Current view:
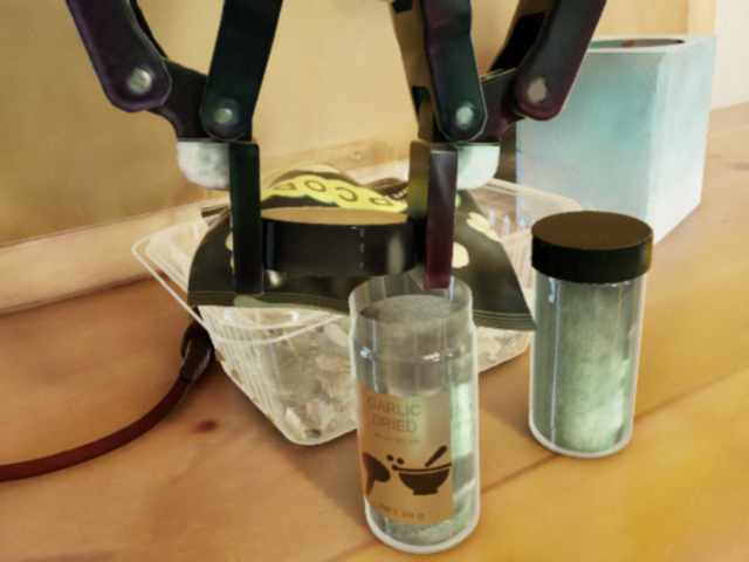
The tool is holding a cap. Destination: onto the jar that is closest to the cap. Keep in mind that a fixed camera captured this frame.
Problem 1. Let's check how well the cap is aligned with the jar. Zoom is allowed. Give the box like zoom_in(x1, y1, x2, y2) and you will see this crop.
zoom_in(110, 162, 510, 562)
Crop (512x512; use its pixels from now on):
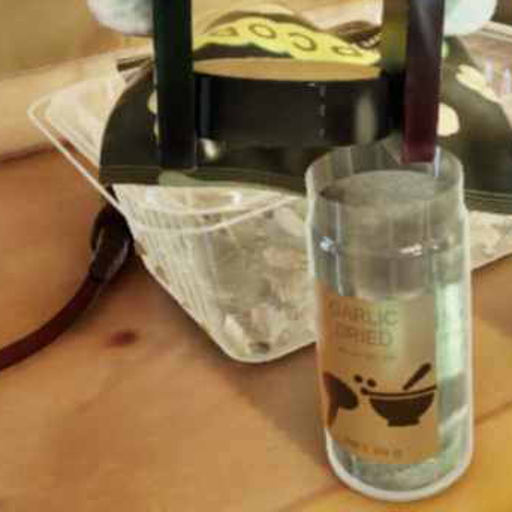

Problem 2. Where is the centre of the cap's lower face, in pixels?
(287, 128)

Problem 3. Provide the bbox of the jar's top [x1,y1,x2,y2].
[313, 170, 457, 236]

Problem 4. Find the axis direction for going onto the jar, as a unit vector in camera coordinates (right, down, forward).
[0.07, 0.91, 0.40]

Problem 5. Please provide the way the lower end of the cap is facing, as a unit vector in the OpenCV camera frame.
[-0.04, 0.98, 0.20]

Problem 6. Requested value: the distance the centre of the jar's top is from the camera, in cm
22.2 cm

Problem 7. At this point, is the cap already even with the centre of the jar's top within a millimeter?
no

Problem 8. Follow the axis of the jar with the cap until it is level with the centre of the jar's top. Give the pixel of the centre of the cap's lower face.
(300, 254)

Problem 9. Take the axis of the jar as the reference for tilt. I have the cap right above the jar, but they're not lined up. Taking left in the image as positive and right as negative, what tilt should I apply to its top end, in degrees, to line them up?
7°

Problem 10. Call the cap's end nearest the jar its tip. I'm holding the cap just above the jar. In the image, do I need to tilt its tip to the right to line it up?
Yes

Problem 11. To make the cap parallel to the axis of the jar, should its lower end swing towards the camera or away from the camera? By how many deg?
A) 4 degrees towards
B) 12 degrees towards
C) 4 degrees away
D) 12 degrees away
D

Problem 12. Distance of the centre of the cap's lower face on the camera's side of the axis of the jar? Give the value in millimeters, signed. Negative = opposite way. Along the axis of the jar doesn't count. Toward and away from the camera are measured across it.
23

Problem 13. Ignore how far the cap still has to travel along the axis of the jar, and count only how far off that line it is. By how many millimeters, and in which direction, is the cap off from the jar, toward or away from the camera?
23 mm toward the camera

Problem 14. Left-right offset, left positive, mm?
21 mm

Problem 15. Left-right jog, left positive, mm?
-21 mm
